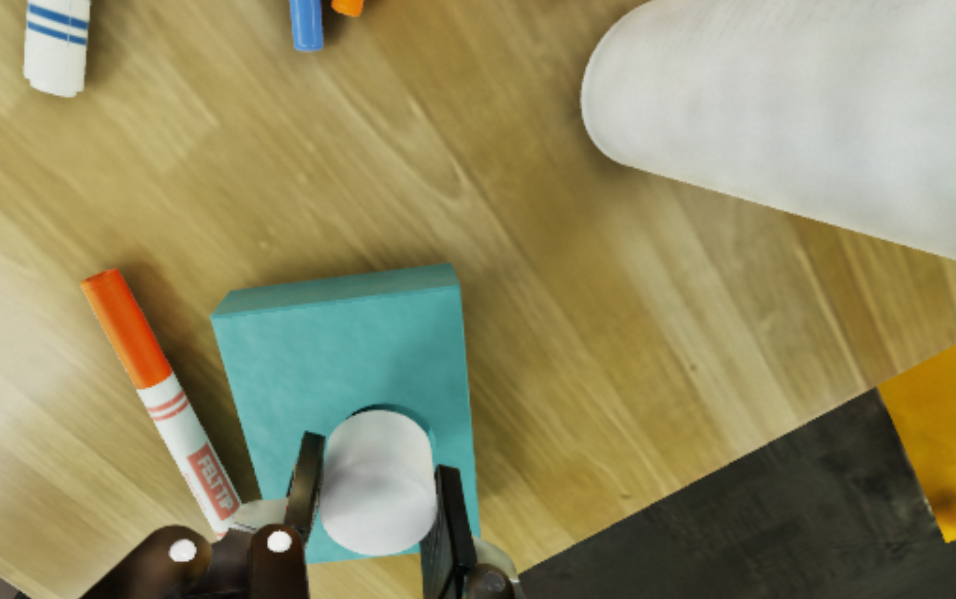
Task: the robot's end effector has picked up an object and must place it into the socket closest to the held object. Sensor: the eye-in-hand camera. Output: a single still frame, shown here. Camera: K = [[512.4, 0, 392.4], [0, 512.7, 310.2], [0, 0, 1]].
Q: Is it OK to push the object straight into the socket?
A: No. Move the object 2.2 mm right and 9.8 mm farther from the camera. Then guide it straight in.
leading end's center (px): (378, 454)
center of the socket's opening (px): (385, 446)
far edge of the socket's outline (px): (384, 485)
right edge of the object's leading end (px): (430, 454)
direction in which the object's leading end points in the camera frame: [-0.02, -0.39, 0.92]
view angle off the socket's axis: 37 degrees
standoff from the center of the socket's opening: 17.4 mm
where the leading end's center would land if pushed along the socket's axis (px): (379, 423)
